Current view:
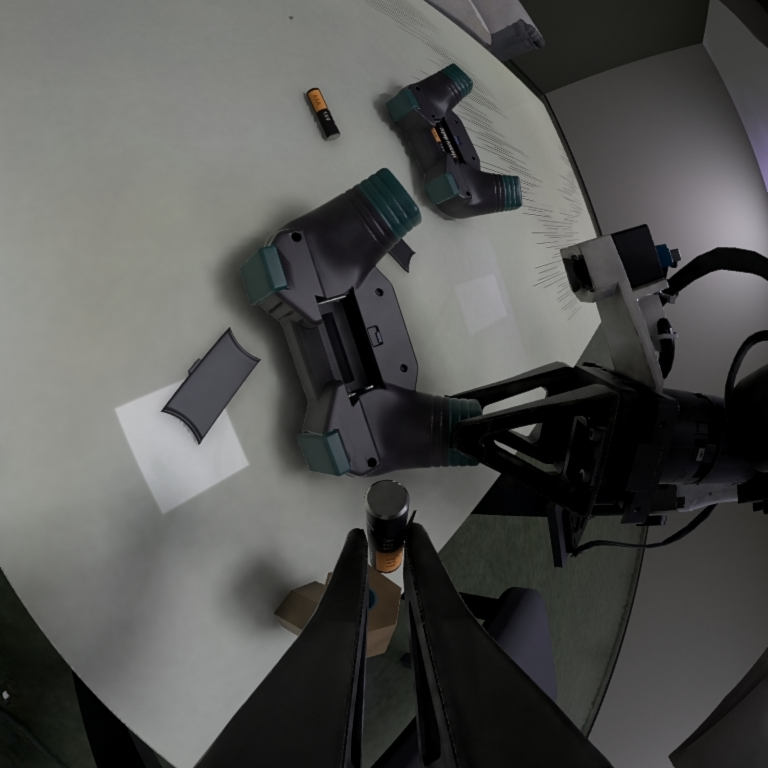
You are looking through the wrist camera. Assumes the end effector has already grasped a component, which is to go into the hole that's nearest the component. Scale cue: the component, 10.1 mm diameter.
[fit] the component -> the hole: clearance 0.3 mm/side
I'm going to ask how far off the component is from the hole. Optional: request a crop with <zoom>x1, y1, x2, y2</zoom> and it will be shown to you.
<zoom>320, 440, 510, 630</zoom>
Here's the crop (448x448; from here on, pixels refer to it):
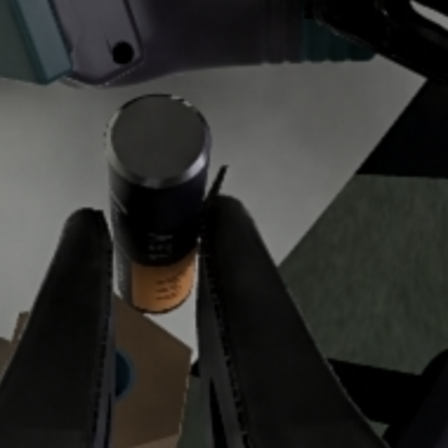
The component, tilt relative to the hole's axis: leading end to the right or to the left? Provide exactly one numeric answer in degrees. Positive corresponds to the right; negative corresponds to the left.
5
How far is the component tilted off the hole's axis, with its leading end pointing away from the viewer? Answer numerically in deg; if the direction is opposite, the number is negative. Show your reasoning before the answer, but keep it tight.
If it were straight, the component would be seen about 35° from end-on
It's seen about 18° from end-on
Its rear end leans 35 - 18 = 17° toward the viewer, so its leading end points away from the viewer
So: 17
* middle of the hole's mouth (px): (96, 372)
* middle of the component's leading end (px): (154, 283)
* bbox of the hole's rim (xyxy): [63, 345, 130, 401]
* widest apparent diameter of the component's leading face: 73 px
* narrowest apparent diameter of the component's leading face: 67 px
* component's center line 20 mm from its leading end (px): (156, 230)
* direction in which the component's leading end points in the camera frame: [0.00, 0.69, 0.72]
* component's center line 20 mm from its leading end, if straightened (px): (178, 190)
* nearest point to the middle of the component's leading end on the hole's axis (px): (119, 266)
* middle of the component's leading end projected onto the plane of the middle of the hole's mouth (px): (126, 387)
